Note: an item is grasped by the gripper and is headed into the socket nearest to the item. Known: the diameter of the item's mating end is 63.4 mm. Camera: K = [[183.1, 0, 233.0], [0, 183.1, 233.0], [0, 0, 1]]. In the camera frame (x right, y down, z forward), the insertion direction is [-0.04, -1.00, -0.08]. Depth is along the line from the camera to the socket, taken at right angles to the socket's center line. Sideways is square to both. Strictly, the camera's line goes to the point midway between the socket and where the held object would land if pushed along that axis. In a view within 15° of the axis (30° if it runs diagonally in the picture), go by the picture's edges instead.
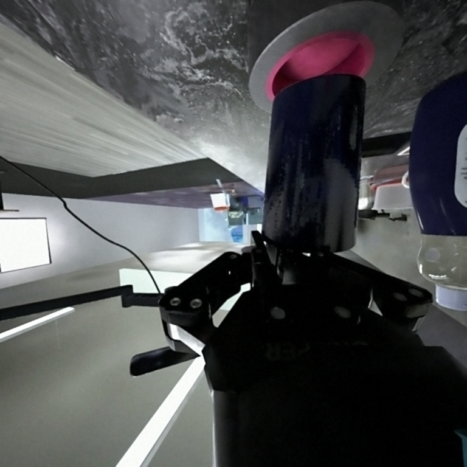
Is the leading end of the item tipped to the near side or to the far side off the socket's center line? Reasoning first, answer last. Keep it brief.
If it were straight, the item would be seen about 60° from end-on
It's seen about 72° from end-on
Its back end leans 72 - 60 = 12° to the far side, so its leading end points to the near side
Final answer: Near side
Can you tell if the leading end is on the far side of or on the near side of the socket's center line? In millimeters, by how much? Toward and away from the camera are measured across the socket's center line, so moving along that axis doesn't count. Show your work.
Leading end at (315, 94), socket at (314, 79)
Gap along the axis ≈ 20.9 mm
Pushed straight in, it lands at (315, 63)
Its miss has a component of 16.0 px to the near side
Scale that way ≈ 0.96 px/mm
Offset = 16.0 / 0.96 = 16.7 mm
Final answer: Near side, 16.7 mm
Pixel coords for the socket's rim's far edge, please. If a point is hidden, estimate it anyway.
(314, 103)
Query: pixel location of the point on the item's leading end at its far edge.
(316, 107)
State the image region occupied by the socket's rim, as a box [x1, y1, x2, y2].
[271, 38, 366, 105]
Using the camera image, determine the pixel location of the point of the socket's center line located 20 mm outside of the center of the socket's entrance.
(314, 106)
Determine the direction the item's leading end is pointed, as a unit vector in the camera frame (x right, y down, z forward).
[-0.04, -0.96, -0.29]
